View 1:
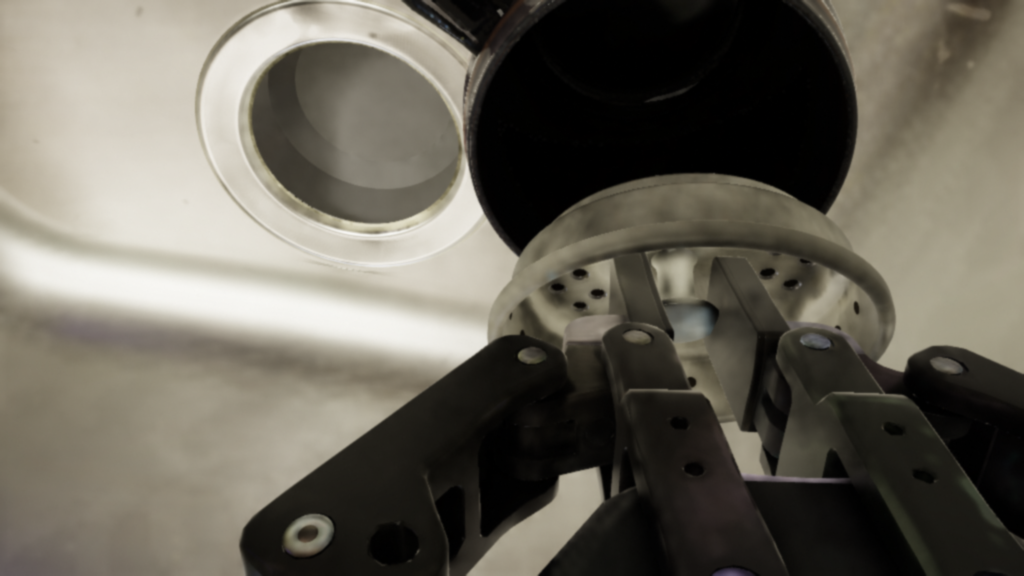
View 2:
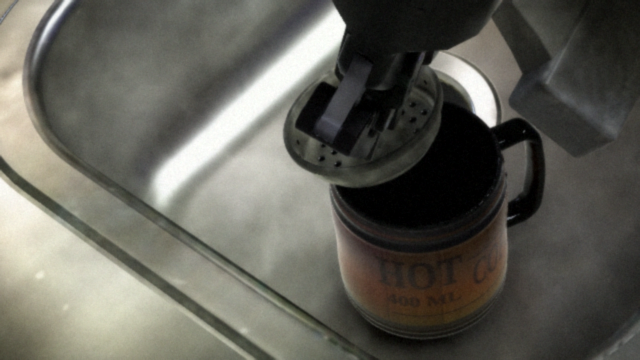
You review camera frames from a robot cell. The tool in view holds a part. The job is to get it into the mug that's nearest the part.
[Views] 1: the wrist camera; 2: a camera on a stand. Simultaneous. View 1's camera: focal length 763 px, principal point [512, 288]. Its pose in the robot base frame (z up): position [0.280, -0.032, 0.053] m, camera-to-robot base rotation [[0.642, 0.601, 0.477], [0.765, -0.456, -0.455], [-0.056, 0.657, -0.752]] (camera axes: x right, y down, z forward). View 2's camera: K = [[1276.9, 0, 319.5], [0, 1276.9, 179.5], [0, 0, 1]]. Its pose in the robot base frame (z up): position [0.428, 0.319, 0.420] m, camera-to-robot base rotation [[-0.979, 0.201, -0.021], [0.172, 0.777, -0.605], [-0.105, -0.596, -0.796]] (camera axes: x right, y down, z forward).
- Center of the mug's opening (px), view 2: [416, 161]
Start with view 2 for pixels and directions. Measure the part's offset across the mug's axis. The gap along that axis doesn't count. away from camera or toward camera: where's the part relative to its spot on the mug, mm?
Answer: away from camera, 5.9 mm
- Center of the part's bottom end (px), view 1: [674, 259]
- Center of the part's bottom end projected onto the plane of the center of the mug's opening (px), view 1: [670, 232]
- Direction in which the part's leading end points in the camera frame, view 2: [0.35, 0.67, 0.65]
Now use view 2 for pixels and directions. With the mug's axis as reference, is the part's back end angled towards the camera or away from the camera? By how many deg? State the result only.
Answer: Away, 9°
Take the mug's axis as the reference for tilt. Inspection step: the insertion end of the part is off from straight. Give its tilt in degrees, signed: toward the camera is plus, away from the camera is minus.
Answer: 9°
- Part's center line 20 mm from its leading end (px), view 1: [680, 337]
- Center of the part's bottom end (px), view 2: [375, 142]
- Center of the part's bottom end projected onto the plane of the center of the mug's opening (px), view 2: [377, 155]
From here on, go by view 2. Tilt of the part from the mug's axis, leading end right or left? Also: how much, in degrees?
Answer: Right, 14°
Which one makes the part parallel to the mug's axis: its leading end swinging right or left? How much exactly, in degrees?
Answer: Left, 14°
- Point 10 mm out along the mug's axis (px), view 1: [662, 186]
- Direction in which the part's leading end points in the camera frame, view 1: [0.05, -0.85, 0.53]
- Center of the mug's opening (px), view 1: [658, 160]
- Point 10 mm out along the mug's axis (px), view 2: [415, 148]
